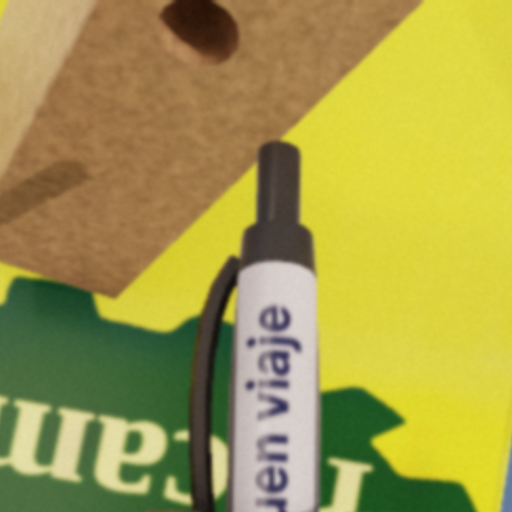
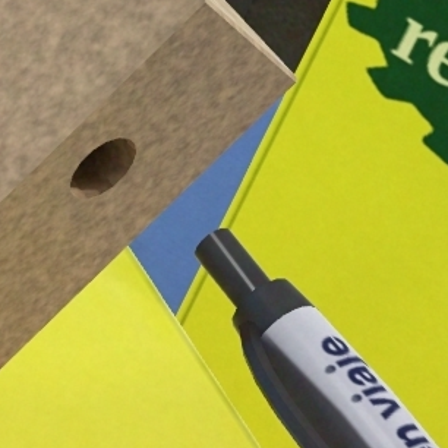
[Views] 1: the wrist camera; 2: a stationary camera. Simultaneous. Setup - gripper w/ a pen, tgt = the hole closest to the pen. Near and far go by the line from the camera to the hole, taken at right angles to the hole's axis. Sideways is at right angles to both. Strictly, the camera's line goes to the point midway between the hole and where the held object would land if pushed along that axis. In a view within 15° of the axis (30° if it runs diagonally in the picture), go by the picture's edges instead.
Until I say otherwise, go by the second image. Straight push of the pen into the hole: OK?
Not yet. Swing the pen's rear end 2.1 degrees right and 2.4 degrees toward the camera, pivoting on its leading end. Shift the pen 3.8 mm left and 9.3 mm toward the camera. Then guide it straight in.
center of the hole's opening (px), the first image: (198, 33)
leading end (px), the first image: (279, 154)
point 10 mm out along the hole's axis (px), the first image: (195, 115)
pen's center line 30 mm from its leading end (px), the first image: (274, 408)
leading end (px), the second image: (212, 243)
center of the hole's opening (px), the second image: (103, 168)
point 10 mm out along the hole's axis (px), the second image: (152, 224)
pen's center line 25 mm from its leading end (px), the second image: (336, 396)
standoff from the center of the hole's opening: 12.1 mm
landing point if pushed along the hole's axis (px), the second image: (153, 176)
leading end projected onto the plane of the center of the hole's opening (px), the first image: (281, 59)
